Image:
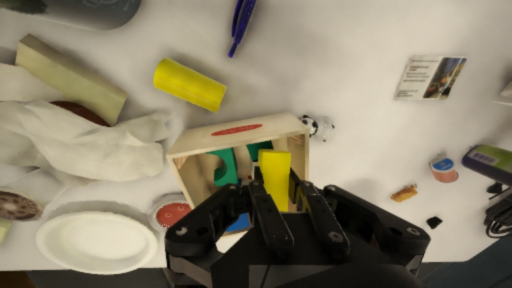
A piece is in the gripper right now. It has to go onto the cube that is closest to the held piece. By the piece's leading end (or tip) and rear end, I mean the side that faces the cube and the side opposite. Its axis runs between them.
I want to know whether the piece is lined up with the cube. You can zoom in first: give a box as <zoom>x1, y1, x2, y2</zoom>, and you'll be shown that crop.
<zoom>210, 110, 310, 210</zoom>
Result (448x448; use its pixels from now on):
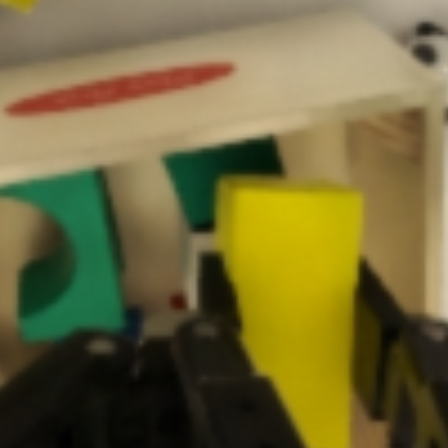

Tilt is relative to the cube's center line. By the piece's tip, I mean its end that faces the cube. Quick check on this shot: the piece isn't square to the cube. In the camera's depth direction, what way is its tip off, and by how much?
Away from the camera, 24°

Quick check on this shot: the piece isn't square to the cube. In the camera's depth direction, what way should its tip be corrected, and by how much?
Toward the camera, 24°

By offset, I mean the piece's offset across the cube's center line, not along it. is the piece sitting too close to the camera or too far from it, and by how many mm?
too close to the camera, 4 mm

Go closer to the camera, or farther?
Farther.
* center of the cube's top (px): (243, 273)

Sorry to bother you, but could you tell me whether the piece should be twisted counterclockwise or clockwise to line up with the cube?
Counterclockwise

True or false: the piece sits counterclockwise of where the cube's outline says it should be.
False.
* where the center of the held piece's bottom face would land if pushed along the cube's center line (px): (257, 258)
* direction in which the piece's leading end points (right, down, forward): [-0.06, -0.06, 1.00]
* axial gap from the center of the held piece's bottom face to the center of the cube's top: 14 mm
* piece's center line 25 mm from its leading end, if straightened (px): (294, 359)
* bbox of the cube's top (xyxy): [188, 224, 301, 321]
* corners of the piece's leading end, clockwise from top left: (217, 174), (329, 178), (318, 402), (209, 401)
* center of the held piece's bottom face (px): (269, 290)
